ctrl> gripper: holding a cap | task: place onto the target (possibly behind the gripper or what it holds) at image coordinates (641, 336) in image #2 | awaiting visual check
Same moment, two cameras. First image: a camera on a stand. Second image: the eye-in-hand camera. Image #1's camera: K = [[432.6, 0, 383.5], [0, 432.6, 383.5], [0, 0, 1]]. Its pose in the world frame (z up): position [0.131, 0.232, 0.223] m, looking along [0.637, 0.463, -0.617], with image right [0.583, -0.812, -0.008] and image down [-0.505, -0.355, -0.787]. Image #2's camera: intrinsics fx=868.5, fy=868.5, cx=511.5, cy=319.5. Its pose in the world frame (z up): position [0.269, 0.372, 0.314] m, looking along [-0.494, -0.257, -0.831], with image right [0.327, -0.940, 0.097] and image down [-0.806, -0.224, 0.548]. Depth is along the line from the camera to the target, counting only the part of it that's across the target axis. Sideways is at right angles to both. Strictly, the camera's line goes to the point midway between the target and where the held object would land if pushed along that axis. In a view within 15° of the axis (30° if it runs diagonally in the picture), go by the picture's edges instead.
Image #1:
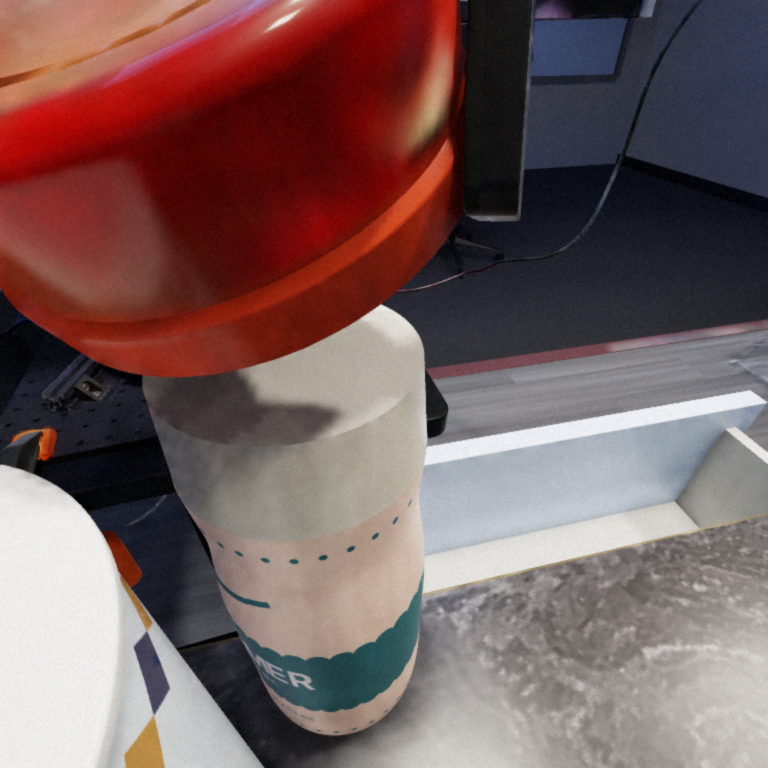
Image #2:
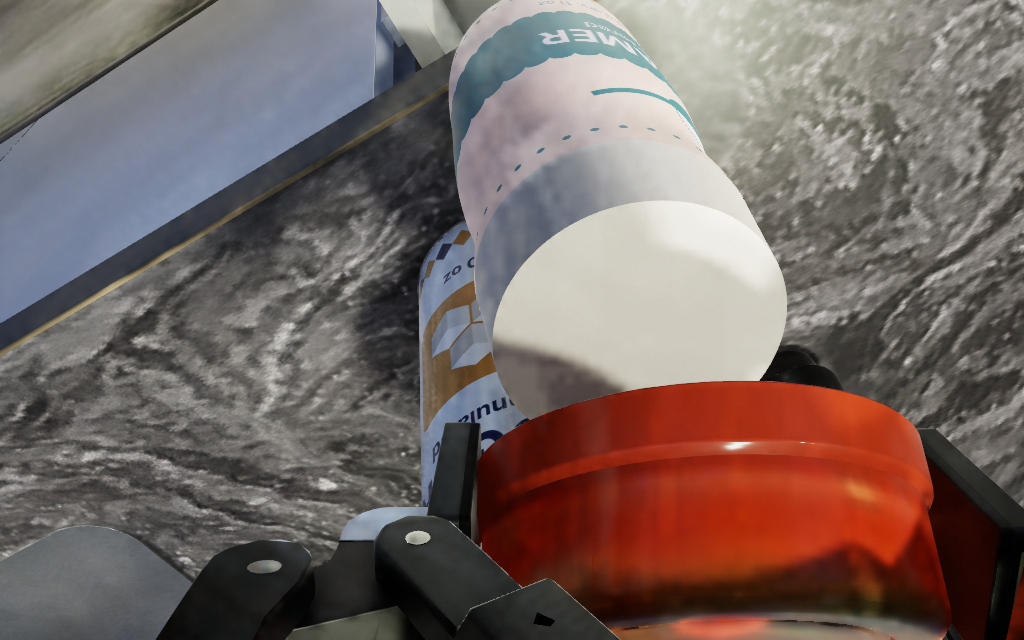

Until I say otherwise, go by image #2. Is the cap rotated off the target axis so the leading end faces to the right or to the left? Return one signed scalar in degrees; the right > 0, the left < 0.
14
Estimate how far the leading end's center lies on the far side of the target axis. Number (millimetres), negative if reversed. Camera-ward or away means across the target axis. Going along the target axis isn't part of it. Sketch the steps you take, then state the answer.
Image #2: leading end at [689, 474], target at [641, 336]
Image #1: leading end at [250, 184], target at [288, 348]
Let g be the gap along the axis, d the offset away from image #2's camera, and s the offset to the right in image #2
s ≈ -0.9 mm
In image #2 it looks 25.8 mm out along the axis: 0.6 g + 0.8 d = 25.8
In image #1 it looks 28.4 mm out along the axis: 0.84 g - 0.53 d - 0.09 s = 28.4
Solving: g = 36.7 mm, d = 4.7 mm
=> 4.7
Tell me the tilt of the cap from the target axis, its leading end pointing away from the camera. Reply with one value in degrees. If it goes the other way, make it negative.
-22
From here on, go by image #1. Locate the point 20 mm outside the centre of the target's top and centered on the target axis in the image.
[274, 265]
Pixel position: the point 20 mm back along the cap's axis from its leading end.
[177, 51]
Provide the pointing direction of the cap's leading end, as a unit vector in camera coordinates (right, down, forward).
[0.21, 0.47, 0.86]
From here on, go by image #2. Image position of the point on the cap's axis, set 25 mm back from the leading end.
[706, 620]
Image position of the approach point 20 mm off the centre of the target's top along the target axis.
[664, 395]
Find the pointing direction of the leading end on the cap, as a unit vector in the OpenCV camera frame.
[-0.01, -0.86, 0.52]
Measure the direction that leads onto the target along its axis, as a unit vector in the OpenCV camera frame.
[-0.10, -0.55, 0.83]
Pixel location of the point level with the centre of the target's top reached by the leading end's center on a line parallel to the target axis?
[643, 354]
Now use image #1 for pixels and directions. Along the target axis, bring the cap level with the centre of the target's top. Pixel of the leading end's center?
[283, 360]
